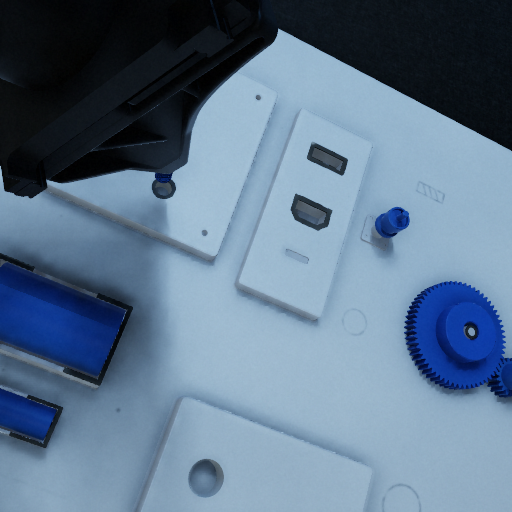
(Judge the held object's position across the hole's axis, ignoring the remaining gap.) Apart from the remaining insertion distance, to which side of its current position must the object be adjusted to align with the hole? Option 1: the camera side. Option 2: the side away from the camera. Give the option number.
2
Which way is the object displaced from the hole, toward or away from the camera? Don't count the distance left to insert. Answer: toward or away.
toward
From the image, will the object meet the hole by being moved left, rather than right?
No
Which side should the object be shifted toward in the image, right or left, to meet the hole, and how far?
Right, 2.6 mm
